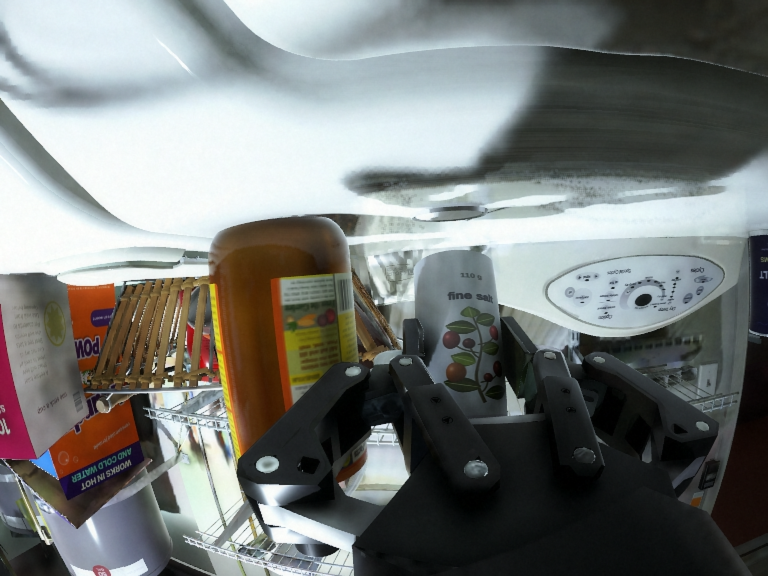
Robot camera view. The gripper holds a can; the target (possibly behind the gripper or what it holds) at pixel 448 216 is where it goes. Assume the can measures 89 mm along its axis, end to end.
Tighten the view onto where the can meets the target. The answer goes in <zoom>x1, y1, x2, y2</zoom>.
<zoom>290, 110, 580, 400</zoom>
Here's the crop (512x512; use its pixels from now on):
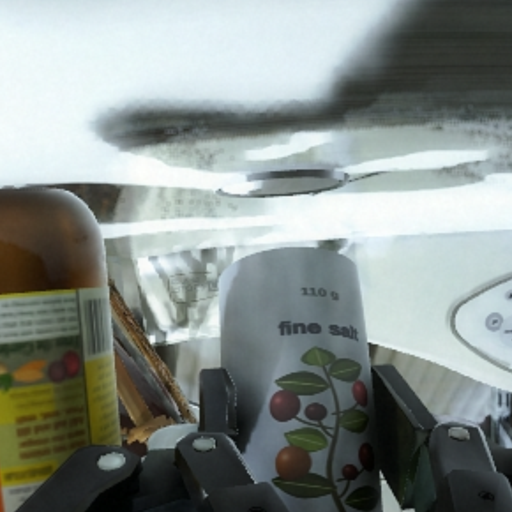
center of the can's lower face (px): (288, 281)
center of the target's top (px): (280, 187)
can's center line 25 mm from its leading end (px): (295, 364)
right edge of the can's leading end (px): (358, 275)
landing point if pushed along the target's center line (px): (282, 187)
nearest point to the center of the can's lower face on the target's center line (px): (287, 281)
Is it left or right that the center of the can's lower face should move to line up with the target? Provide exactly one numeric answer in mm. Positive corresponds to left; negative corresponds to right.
0
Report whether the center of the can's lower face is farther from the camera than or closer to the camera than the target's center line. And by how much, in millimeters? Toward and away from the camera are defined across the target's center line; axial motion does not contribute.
Hard to tell from this view: probably between 8 mm closer and 8 mm farther. A closer look or another angle would help.
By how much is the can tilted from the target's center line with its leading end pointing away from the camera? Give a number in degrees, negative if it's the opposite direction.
26.1
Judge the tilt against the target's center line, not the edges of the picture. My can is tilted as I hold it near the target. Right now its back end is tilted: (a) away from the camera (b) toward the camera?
b
